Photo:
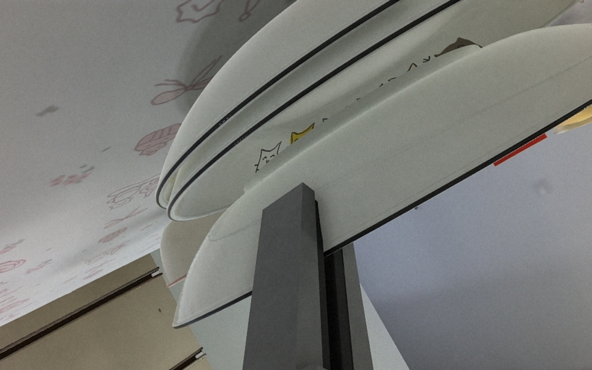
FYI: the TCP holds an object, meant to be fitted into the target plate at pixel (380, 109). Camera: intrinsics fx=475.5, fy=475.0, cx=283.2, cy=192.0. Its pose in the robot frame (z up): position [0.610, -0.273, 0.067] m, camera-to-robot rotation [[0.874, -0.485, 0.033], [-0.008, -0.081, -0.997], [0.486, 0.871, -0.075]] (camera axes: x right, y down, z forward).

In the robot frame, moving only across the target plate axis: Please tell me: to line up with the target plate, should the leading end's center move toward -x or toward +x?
+x
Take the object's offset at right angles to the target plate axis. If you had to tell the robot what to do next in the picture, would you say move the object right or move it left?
I'd say move it right.
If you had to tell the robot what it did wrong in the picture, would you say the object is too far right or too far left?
I'd say it's too far left.
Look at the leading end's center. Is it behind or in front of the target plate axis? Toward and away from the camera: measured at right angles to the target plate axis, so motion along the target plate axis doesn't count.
In front
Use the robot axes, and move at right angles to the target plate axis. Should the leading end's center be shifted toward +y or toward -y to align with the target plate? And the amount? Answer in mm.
-y, 9.8 mm
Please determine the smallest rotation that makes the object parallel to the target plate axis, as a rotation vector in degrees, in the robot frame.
[1, -1, 0]
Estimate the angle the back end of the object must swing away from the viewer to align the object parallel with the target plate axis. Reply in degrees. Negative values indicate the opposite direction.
0.5
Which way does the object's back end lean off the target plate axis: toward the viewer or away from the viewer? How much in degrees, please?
Toward, 0.5°
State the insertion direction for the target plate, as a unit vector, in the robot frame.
[0.00, 0.00, -1.00]
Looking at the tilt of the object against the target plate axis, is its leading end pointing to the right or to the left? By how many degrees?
Left, 1.0°
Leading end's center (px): [357, 126]
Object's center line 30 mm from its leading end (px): [394, 188]
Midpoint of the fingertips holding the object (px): [306, 216]
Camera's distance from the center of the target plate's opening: 21.6 cm
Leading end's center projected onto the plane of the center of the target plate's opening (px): [353, 120]
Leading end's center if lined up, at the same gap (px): [383, 115]
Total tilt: 1.2°
